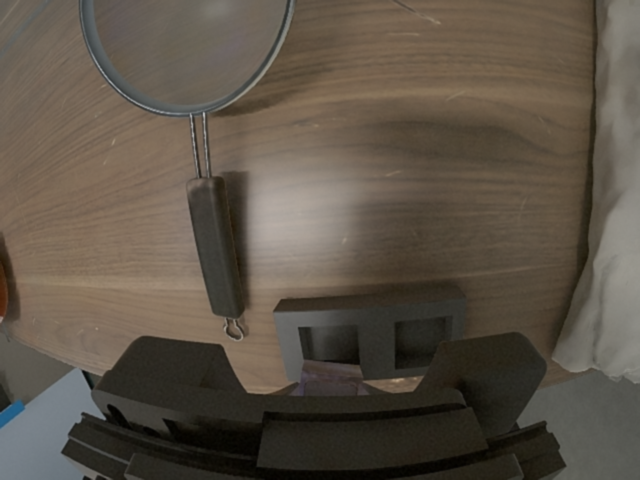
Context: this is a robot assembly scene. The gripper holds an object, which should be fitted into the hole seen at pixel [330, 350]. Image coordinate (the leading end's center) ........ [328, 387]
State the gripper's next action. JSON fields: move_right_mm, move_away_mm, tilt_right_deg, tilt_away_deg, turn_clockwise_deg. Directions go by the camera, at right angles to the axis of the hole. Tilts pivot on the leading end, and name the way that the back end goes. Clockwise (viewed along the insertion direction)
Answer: {"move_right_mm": -3.0, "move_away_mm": -19.1, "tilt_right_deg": -4, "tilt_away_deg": 17, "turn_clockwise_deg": -13}
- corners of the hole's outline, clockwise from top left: [297, 327], [357, 324], [360, 372], [306, 373]
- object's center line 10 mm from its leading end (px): [328, 394]
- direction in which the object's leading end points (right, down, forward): [0.02, 0.08, 1.00]
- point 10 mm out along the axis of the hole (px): [328, 360]
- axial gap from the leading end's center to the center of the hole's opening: 10.6 mm
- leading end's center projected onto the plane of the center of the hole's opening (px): [330, 376]
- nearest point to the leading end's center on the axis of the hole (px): [328, 361]
